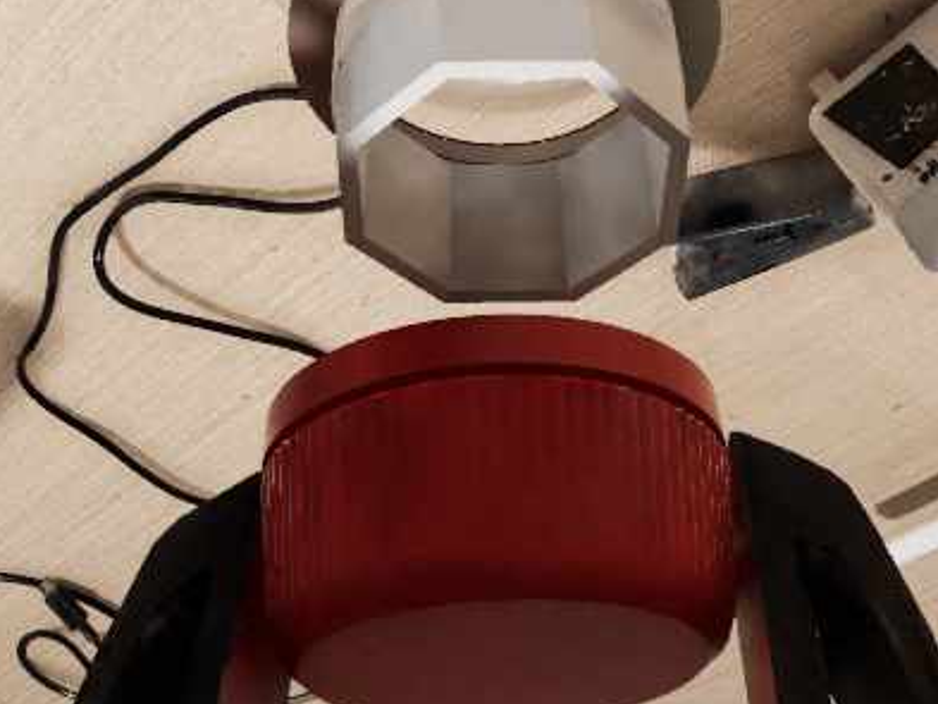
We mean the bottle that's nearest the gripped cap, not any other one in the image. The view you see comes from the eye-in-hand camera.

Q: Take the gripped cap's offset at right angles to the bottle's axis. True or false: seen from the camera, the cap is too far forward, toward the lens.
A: False
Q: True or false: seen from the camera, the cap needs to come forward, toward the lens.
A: True
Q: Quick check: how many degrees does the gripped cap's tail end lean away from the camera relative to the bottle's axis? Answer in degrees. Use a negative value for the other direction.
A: 8
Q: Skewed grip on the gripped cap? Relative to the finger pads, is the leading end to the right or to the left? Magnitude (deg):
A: left, 1°
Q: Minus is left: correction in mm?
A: 2.1 mm
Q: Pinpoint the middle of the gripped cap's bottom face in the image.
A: [492, 431]
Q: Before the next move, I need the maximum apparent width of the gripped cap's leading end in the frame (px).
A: 455 px
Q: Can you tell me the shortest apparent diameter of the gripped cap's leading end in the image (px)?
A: 207 px
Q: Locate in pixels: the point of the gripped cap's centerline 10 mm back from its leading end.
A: [499, 569]
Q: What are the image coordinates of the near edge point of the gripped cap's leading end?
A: [486, 313]
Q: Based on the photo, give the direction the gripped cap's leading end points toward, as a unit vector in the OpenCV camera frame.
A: [-0.02, -0.87, 0.49]
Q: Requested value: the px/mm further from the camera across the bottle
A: 10.0
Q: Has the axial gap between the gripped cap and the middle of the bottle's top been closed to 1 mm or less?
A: no
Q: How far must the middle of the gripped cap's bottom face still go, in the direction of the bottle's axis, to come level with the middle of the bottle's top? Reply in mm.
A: 14.0 mm
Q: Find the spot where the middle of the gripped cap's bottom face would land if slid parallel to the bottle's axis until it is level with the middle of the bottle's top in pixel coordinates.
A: [487, 274]
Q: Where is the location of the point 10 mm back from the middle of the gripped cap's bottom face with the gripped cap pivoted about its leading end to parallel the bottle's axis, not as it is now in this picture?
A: [496, 560]
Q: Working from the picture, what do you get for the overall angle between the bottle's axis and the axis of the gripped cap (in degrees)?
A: 8°
